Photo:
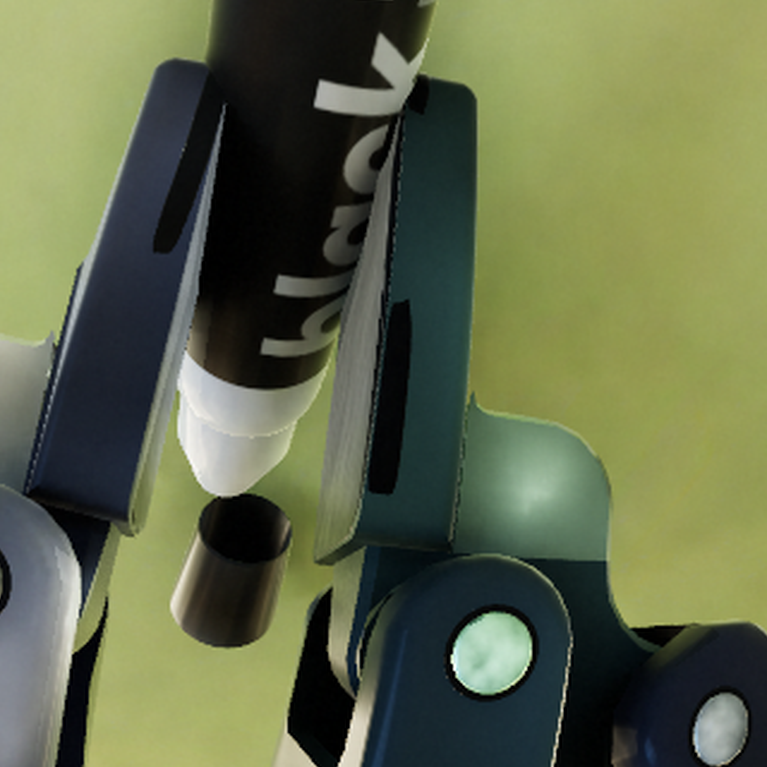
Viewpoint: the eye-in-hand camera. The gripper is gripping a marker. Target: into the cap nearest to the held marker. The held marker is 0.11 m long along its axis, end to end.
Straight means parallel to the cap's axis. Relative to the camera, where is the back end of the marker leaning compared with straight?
Toward the camera
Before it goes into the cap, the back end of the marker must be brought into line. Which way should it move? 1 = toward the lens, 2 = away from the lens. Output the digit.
2
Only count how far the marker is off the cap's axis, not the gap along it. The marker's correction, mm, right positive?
5.0 mm
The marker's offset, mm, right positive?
-5.0 mm
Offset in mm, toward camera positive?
6.3 mm
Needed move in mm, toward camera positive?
-6.3 mm
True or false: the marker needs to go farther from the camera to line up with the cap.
True
